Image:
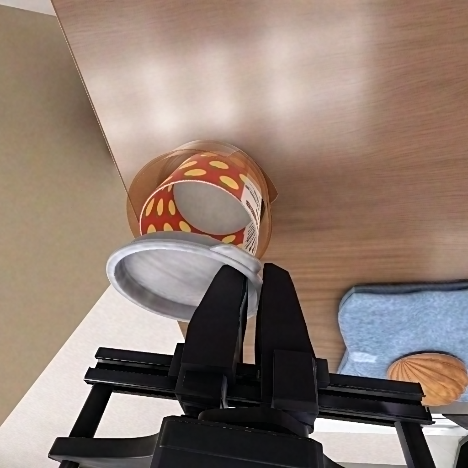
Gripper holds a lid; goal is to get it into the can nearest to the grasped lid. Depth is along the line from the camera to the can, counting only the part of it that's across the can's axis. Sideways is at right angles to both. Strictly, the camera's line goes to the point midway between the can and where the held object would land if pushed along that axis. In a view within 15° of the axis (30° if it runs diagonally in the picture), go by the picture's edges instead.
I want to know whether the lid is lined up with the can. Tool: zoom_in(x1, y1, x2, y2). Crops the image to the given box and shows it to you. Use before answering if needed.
zoom_in(90, 120, 340, 370)
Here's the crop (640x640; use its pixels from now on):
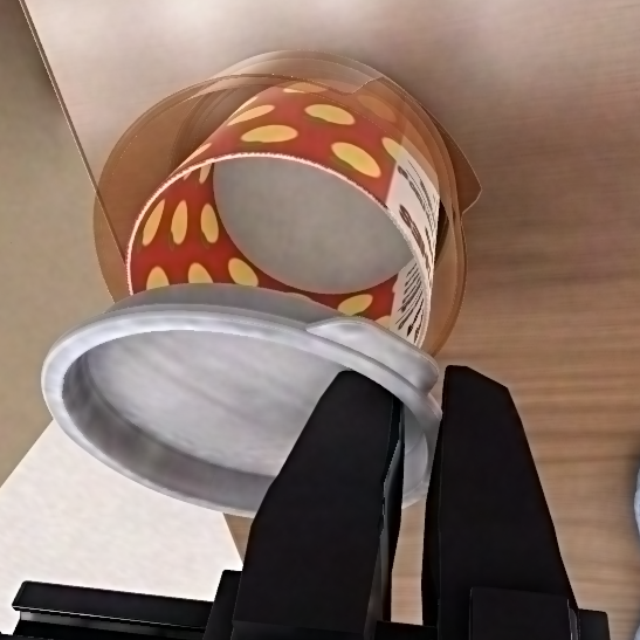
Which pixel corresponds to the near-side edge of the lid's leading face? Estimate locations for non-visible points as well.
(314, 297)
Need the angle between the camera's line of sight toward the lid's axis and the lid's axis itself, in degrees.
60°
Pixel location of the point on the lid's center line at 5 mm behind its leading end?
(253, 419)
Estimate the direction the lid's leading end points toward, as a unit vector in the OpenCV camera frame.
[0.11, -0.76, 0.64]
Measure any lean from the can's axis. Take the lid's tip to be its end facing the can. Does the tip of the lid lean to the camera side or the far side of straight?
It leans to the camera side, by 17°.
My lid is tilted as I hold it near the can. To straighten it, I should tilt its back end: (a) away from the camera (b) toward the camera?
b
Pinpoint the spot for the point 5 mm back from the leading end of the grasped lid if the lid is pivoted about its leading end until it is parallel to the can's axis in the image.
(252, 413)
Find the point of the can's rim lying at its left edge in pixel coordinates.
(132, 239)
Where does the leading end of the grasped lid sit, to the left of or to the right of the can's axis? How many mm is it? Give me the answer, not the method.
right, 4 mm
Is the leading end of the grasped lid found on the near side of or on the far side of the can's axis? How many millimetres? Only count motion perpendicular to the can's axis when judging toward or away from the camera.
far side, 3 mm
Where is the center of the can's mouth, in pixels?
(275, 300)
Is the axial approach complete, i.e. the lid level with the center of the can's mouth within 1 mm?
no
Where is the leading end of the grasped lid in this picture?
(260, 394)
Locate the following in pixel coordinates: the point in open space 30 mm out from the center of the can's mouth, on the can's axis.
(231, 395)
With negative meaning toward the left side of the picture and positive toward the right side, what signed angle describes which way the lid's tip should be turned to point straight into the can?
+8°
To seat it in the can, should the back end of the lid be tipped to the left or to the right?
left
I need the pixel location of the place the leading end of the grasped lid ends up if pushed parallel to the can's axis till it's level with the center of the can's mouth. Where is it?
(291, 318)
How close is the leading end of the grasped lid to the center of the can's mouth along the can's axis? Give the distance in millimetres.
24 mm
